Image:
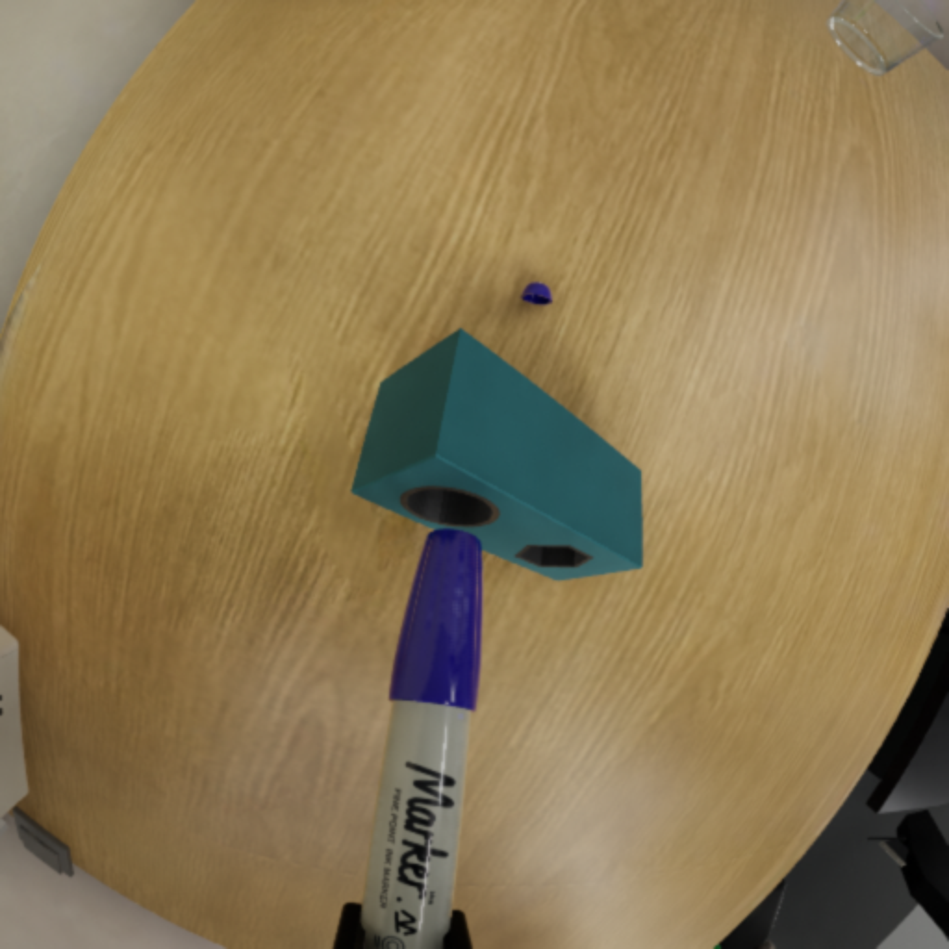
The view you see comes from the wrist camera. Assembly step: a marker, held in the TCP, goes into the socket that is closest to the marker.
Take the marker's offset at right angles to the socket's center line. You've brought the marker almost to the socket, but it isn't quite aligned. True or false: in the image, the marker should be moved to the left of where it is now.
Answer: True
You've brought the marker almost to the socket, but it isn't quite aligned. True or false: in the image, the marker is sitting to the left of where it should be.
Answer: False
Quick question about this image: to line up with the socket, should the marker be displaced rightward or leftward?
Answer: It should be displaced leftward.
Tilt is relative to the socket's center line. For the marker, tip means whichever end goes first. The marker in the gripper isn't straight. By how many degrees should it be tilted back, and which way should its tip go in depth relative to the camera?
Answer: 7°, tip toward the camera
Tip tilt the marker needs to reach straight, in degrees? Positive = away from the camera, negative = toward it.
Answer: -7°
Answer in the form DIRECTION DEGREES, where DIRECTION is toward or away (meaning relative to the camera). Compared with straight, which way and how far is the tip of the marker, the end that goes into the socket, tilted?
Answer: away 7
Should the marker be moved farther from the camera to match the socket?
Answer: Yes
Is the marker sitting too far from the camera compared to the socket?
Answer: No
